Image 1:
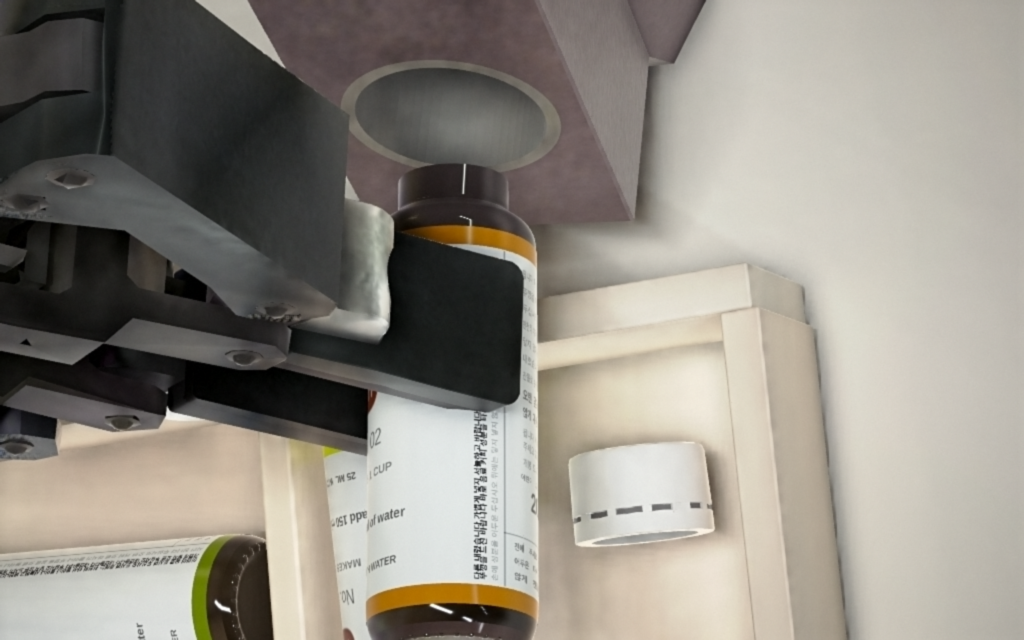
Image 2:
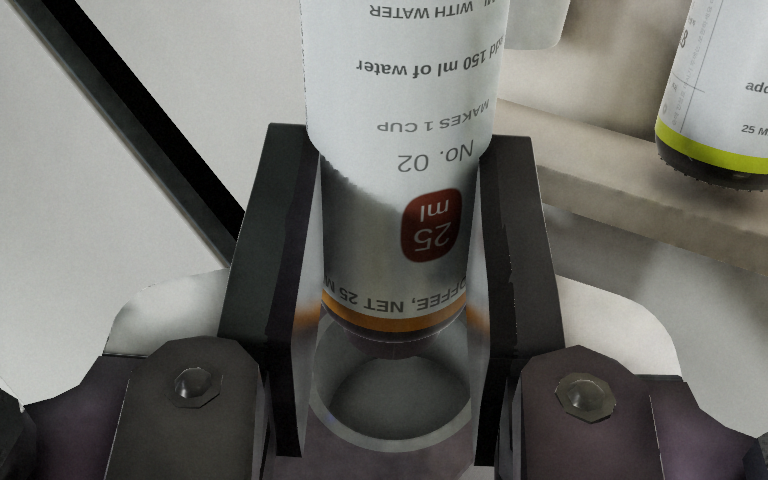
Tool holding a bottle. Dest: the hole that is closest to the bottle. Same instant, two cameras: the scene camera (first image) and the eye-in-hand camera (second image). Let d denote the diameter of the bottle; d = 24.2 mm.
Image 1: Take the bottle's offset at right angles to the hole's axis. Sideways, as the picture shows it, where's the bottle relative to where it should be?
Too far right
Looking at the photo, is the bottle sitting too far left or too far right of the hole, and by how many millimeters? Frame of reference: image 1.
Too far right, 2 mm
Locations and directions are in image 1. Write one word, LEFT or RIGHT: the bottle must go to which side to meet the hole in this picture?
LEFT
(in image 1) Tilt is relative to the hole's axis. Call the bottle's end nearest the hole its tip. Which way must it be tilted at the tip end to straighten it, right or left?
right
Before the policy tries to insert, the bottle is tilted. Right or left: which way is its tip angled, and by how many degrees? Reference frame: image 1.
Left, 6 degrees
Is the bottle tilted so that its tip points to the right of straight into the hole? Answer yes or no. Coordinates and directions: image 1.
no
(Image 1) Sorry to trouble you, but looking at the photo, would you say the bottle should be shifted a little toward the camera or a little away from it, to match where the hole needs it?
toward
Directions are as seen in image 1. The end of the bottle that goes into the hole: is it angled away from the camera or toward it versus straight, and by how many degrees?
Toward the camera, 8°
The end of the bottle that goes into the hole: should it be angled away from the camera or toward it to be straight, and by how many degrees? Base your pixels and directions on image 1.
Away from the camera, 8°
